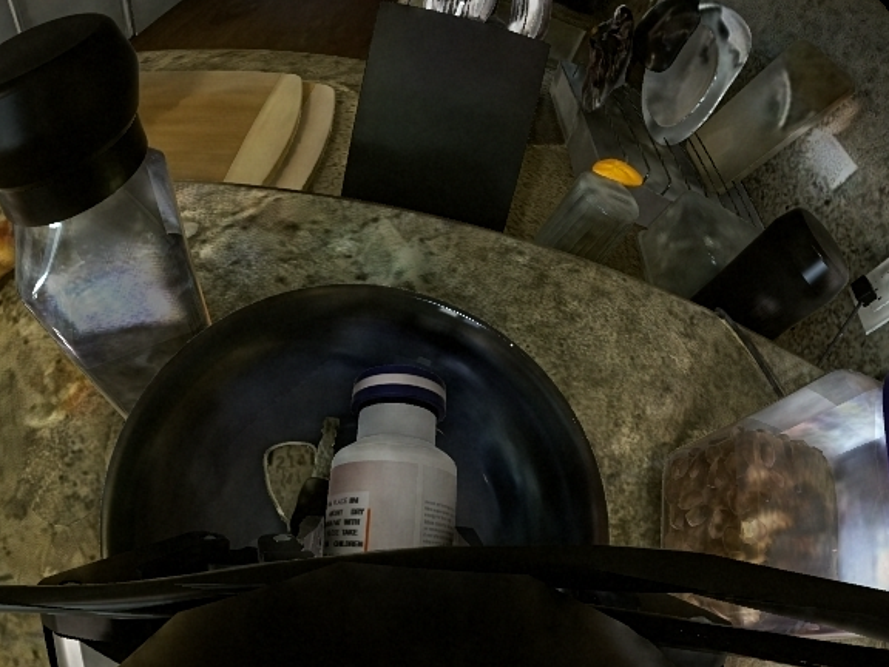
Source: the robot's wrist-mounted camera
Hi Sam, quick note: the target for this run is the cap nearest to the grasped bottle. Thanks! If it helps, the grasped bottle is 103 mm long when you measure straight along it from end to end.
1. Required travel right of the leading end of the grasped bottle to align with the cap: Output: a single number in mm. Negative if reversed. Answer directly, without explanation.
0.2
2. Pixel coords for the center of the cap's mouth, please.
x=398, y=413
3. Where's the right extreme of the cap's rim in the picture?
x=440, y=416
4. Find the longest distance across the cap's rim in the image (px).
84 px
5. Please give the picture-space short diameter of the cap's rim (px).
32 px
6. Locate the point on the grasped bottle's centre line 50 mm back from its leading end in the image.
x=389, y=540
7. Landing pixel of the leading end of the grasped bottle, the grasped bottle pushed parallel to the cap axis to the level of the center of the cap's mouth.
x=397, y=412
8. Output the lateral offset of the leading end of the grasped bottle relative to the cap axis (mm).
1.6 mm
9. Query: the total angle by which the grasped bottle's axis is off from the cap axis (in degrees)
0°
